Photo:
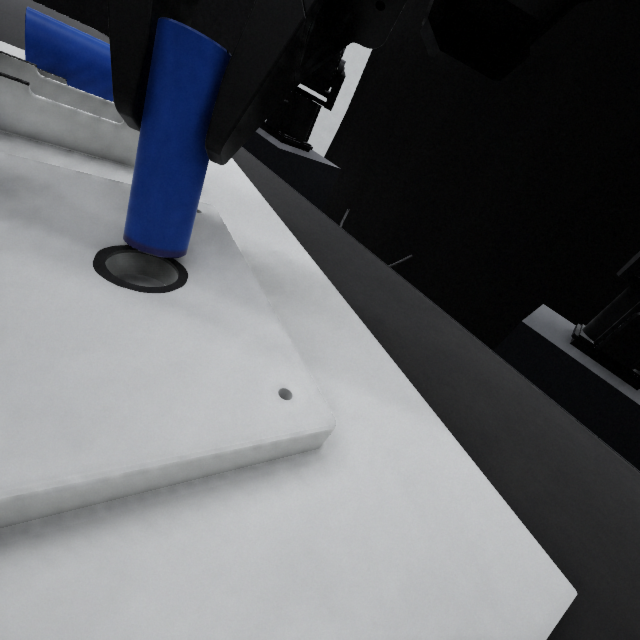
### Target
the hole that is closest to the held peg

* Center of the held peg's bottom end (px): (155,246)
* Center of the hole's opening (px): (143,267)
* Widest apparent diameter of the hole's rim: 75 px
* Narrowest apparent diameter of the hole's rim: 35 px
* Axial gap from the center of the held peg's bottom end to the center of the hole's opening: 2.3 mm
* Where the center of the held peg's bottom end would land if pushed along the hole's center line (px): (154,253)

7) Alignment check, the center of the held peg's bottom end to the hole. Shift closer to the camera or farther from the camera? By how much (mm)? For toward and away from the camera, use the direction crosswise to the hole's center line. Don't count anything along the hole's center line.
Closer, 8.4 mm

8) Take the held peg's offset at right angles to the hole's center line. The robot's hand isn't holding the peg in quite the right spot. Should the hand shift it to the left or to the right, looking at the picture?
It should shift it to the left.

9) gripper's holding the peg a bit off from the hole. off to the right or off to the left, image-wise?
to the right

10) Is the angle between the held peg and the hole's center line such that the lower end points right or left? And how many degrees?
0 degrees

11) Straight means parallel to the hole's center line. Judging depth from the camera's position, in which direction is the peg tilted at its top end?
Away from the camera's position

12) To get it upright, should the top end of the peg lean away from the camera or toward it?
toward
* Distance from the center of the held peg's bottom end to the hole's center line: 8.6 mm
